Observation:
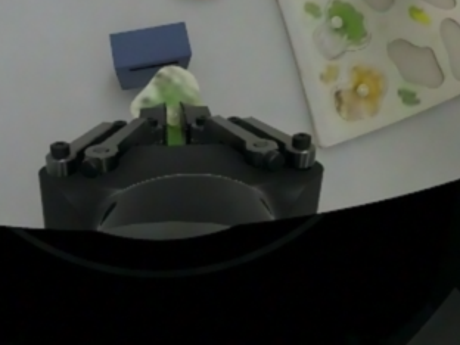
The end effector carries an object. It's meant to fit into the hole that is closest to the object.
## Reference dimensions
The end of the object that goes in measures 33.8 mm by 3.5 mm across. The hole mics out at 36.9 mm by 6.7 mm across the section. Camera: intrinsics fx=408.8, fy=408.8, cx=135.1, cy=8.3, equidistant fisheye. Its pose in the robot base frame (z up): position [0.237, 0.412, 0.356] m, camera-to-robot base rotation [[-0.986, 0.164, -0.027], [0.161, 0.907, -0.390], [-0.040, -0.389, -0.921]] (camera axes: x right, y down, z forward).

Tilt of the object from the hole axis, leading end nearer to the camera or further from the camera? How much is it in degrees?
further, 21°
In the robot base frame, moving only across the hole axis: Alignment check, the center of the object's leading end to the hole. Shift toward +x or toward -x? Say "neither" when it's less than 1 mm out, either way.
+x
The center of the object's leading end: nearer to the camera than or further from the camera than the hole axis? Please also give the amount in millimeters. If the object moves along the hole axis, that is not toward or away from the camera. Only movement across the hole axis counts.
Can't tell exactly from this view: somewhere between 33.0 mm nearer and 15.0 mm nearer. I'd look again from closer, or from another side.
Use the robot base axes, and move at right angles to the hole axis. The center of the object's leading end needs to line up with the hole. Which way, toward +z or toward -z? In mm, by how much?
Unclear from this view: somewhere between 34.0 mm -z and 16.0 mm -z. I'd look again from closer, or from another side.
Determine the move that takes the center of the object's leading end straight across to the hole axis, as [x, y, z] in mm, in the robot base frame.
[7.6, 0.0, -30.9]
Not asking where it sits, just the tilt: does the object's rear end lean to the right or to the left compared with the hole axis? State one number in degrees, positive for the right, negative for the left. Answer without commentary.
-4
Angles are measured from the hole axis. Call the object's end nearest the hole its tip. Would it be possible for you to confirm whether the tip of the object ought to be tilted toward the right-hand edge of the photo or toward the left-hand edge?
It ought to be tilted toward the left-hand edge.
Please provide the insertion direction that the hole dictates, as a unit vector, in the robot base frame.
[0.00, -1.00, 0.00]
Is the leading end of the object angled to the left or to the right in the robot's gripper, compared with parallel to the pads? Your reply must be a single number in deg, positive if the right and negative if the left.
-3
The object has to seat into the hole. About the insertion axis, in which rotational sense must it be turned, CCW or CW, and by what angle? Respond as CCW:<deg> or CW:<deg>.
CW:8
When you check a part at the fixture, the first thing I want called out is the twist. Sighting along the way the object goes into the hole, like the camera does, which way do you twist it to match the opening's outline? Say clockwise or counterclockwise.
clockwise
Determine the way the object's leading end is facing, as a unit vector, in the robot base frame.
[-0.10, -0.93, -0.36]
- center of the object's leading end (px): (168, 67)
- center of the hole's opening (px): (154, 66)
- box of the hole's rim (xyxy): [129, 60, 179, 71]
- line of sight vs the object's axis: 55°
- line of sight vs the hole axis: 75°
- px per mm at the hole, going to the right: 1.4
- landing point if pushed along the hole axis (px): (165, 52)
